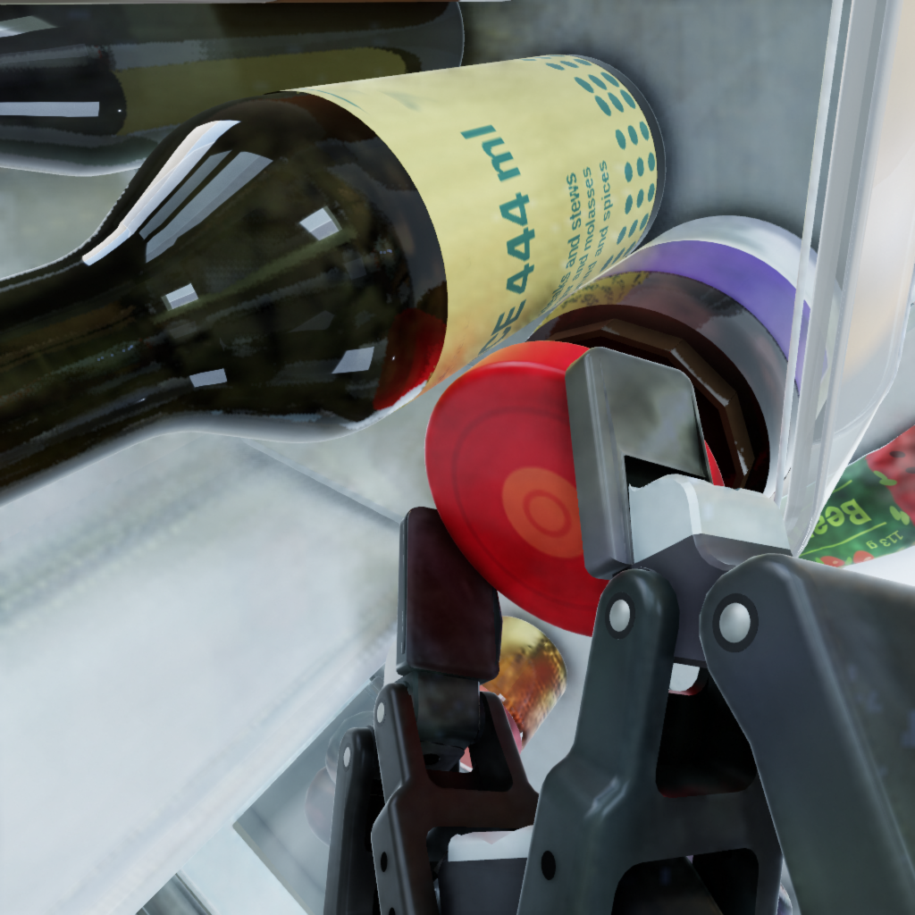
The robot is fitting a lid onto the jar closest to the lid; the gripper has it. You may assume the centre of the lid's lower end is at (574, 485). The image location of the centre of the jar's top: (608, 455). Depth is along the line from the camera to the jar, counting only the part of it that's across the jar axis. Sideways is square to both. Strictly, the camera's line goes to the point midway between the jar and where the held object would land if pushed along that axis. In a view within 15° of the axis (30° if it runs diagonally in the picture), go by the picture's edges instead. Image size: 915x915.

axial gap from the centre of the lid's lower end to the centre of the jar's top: 15 mm
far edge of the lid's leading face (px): (507, 553)
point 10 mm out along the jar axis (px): (588, 476)
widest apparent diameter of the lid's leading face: 317 px
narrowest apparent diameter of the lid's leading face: 226 px
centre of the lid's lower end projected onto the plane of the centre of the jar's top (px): (606, 453)
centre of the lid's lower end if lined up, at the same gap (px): (576, 488)
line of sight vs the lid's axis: 45 degrees
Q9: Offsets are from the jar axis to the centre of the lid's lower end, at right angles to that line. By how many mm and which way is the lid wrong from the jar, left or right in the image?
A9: 1 mm left
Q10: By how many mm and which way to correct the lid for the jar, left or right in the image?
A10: 1 mm right
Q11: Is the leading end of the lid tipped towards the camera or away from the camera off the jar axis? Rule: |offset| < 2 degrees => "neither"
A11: towards
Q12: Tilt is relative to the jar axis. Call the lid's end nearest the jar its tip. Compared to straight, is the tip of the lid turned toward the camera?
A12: Yes
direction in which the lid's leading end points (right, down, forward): [0.59, -0.48, 0.65]
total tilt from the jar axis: 4 degrees
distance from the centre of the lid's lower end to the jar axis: 1 mm
